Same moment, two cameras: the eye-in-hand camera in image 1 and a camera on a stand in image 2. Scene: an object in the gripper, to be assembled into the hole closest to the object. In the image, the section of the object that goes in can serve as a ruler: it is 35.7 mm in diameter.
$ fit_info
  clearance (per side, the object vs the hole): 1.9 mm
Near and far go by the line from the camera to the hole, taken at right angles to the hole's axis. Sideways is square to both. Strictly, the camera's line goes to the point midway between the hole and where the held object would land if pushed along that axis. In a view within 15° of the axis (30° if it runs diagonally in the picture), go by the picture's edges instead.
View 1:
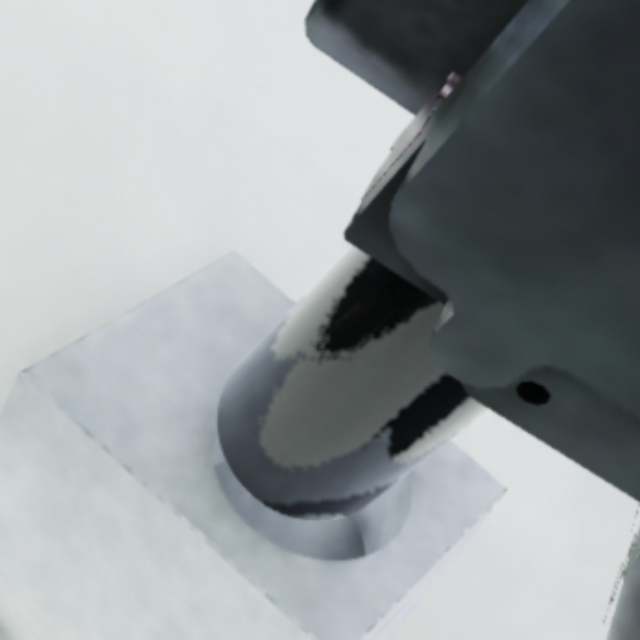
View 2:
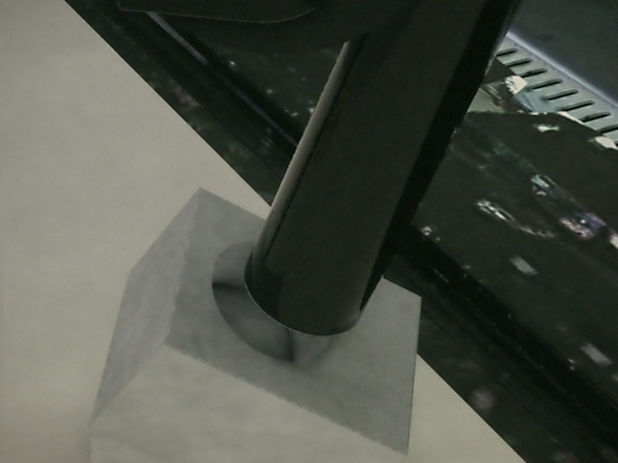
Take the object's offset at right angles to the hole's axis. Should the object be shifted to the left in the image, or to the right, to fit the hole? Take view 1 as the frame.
It should be shifted to the right.

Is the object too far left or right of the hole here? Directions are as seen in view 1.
left

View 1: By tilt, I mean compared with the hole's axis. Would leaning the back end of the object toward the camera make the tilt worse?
Yes

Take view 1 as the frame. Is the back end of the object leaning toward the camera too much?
Yes

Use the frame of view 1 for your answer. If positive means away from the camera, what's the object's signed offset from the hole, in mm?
+1 mm

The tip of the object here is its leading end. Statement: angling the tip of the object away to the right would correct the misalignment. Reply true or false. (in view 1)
true
